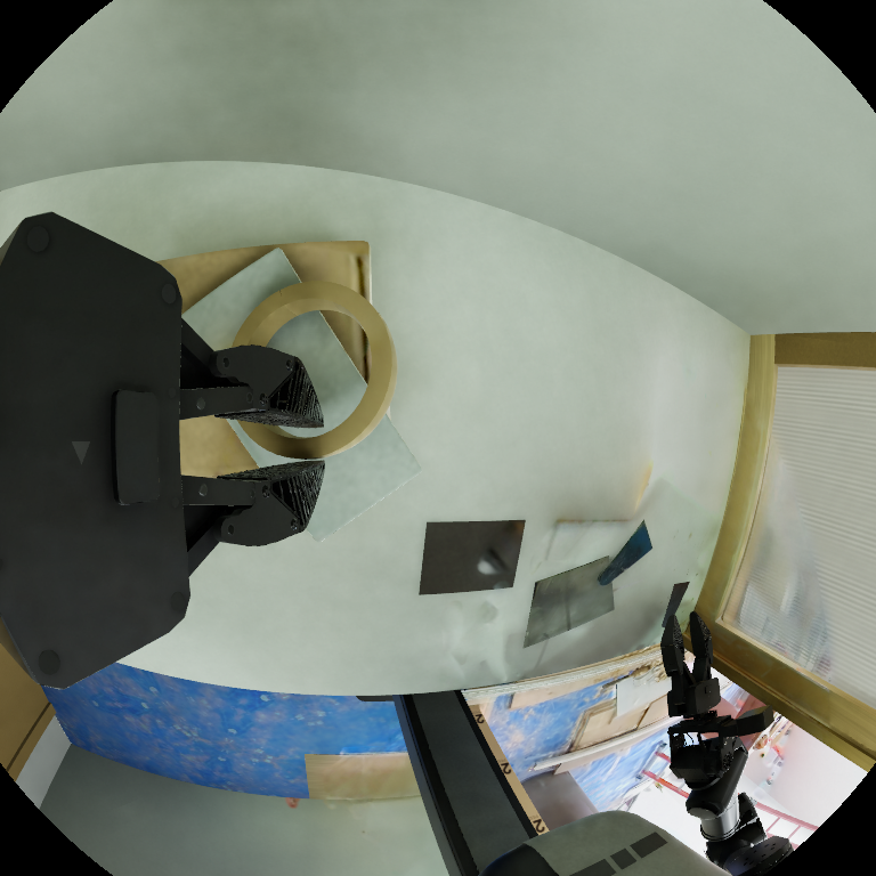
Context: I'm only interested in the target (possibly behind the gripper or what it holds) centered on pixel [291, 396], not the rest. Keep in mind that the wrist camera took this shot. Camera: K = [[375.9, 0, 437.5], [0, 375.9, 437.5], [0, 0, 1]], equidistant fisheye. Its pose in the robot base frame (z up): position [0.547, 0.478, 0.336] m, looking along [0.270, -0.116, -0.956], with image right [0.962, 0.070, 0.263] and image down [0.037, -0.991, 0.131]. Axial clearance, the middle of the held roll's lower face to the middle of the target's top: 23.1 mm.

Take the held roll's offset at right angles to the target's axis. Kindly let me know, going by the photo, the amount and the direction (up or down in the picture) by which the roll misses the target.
Up, 14 mm

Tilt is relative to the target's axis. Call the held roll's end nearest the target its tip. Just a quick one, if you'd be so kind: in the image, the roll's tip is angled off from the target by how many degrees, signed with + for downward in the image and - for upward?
+8°

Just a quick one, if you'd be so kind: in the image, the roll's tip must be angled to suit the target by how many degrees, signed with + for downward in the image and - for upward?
-8°

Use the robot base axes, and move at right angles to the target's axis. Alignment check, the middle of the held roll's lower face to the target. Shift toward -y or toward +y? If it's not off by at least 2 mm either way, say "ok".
-y

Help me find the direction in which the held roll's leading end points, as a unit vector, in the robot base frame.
[0.31, -0.12, -0.94]

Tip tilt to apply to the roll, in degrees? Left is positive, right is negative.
+17°

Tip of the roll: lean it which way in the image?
Left

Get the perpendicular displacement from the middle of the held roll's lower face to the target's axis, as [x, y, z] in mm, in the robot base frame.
[-16.0, -14.8, 0.0]

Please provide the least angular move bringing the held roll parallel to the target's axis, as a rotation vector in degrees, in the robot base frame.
[7, 18, 0]
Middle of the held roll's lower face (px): [315, 372]
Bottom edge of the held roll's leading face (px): [313, 457]
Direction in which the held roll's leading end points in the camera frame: [0.04, 0.01, 1.00]
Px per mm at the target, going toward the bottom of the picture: 1.6
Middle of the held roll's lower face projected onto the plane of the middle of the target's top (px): [317, 374]
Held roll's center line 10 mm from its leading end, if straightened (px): [313, 371]
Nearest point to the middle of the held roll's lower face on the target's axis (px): [286, 397]
